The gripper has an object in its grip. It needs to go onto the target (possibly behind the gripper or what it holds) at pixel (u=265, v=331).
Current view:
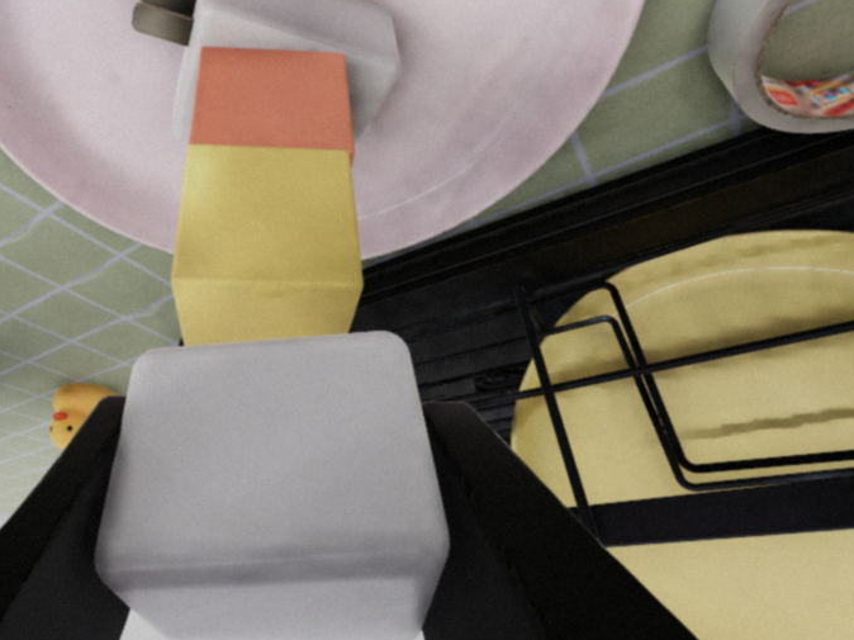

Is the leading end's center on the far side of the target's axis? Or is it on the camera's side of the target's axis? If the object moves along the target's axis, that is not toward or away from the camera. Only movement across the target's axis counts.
camera's side
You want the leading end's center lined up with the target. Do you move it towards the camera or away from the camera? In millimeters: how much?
away, 22 mm
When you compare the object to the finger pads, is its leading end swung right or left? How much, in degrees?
0°
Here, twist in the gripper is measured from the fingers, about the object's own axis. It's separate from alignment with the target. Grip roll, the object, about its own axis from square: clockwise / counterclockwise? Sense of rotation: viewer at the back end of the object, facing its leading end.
counterclockwise
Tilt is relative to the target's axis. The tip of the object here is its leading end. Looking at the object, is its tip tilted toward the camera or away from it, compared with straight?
away
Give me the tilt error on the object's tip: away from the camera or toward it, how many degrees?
Away from the camera, 11°
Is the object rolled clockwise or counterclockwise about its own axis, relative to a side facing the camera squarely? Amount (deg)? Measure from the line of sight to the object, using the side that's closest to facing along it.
counterclockwise, 5°
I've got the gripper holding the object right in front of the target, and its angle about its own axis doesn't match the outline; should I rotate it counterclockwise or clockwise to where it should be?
Rotate it 9° clockwise.
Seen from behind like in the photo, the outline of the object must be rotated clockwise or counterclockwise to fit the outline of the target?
clockwise
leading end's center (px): [280, 404]
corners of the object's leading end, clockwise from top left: [134, 340], [401, 320], [389, 452], [193, 464]
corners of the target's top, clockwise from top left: [168, 281], [365, 286], [338, 368], [186, 365]
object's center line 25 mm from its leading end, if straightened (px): [281, 609]
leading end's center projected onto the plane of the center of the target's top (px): [280, 267]
